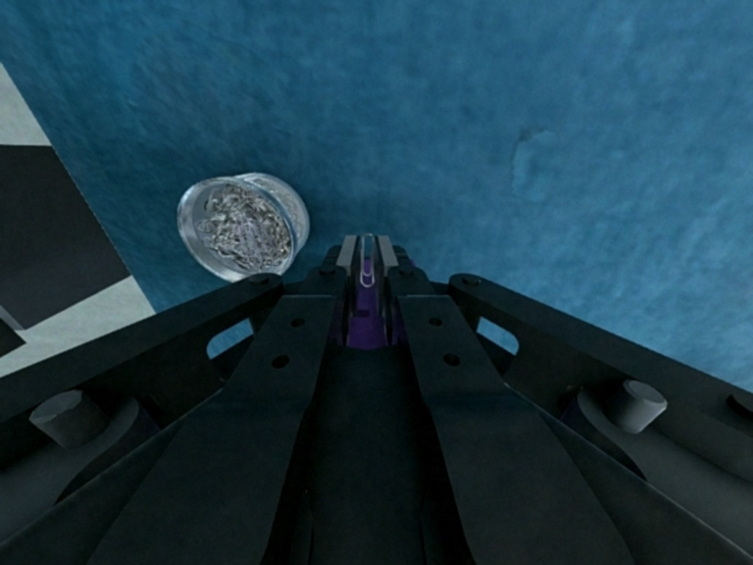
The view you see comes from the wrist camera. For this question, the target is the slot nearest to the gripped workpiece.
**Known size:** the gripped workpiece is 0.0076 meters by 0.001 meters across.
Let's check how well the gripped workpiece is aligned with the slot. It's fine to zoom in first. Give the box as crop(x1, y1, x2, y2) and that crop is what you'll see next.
crop(300, 240, 400, 340)
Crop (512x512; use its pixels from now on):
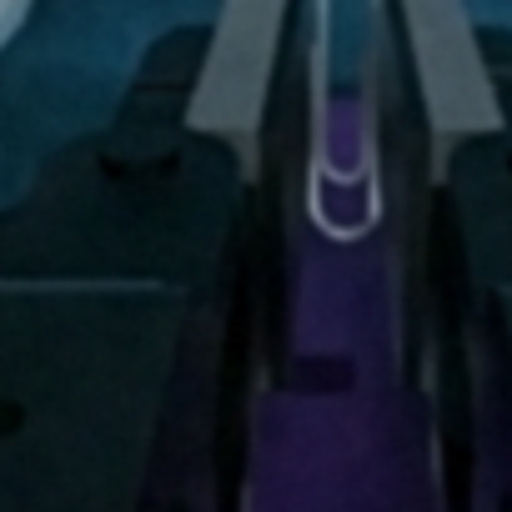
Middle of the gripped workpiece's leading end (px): (344, 238)
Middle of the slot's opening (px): (291, 374)
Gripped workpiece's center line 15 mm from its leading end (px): (344, 101)
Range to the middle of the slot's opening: 11.4 cm
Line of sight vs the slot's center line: 52.4°
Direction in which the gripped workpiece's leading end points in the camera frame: [-0.02, 0.93, 0.36]
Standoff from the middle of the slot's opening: 0.6 cm
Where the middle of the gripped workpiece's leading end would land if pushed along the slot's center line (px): (345, 287)
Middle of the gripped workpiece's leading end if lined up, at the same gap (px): (289, 320)

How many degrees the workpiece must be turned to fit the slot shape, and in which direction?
14.5° counterclockwise

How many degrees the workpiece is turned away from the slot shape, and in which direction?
14.5° clockwise

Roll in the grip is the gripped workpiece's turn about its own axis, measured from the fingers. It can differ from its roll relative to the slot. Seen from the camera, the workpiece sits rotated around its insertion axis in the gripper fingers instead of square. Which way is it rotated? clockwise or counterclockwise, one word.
clockwise

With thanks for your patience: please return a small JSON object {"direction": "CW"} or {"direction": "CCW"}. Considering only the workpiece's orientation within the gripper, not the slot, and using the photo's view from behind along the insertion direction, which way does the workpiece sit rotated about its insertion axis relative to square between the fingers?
{"direction": "CW"}

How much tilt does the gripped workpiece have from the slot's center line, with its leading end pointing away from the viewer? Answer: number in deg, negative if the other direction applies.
-8.5

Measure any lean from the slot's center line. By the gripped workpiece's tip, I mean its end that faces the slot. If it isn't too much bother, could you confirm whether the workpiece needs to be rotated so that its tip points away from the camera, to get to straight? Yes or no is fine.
Yes

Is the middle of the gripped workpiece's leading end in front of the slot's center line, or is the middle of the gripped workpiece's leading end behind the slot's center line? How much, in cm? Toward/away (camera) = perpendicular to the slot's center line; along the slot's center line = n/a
Behind, 1.5 cm
